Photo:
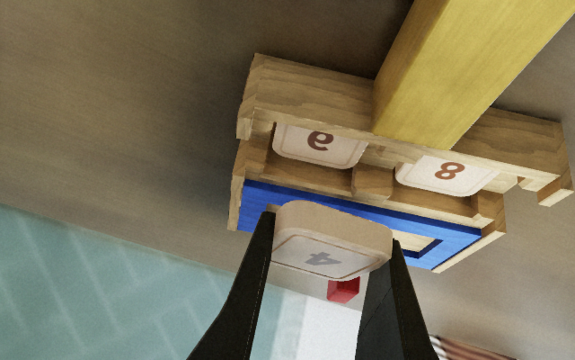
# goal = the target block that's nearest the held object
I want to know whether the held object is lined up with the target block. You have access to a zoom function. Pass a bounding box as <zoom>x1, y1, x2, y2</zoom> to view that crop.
<zoom>200, 0, 490, 290</zoom>
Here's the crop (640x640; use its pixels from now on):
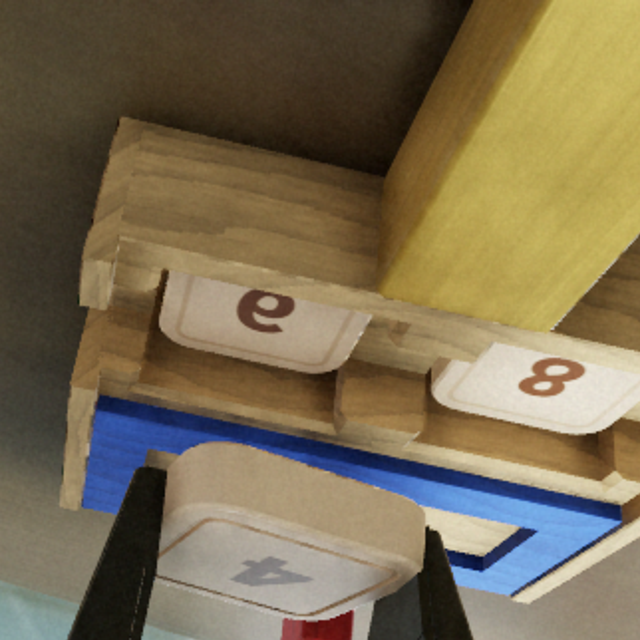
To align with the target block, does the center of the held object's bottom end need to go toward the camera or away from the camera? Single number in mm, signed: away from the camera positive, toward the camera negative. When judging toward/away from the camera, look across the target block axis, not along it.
+8
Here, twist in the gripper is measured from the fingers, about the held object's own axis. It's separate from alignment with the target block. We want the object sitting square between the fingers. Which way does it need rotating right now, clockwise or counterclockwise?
It needs rotating counterclockwise, by 12°.
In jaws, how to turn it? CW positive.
-12°
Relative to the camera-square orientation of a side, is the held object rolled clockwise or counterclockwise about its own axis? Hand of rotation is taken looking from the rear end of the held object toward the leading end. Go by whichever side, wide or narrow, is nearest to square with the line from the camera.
clockwise
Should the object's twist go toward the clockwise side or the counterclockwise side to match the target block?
counterclockwise
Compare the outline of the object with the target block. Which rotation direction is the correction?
Counterclockwise
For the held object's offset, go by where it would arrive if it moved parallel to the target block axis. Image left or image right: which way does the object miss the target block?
Image right
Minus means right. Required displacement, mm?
4 mm
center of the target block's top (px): [265, 311]
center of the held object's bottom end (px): [270, 509]
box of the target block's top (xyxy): [153, 225, 399, 381]
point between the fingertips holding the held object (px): [262, 569]
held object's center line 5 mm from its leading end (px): [265, 551]
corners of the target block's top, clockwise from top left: [179, 225], [399, 274], [336, 381], [153, 341]
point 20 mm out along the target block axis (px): [246, 440]
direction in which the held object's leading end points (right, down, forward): [0.16, -0.87, 0.47]
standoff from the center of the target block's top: 32 mm
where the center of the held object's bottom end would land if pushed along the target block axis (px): [299, 281]
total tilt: 1°
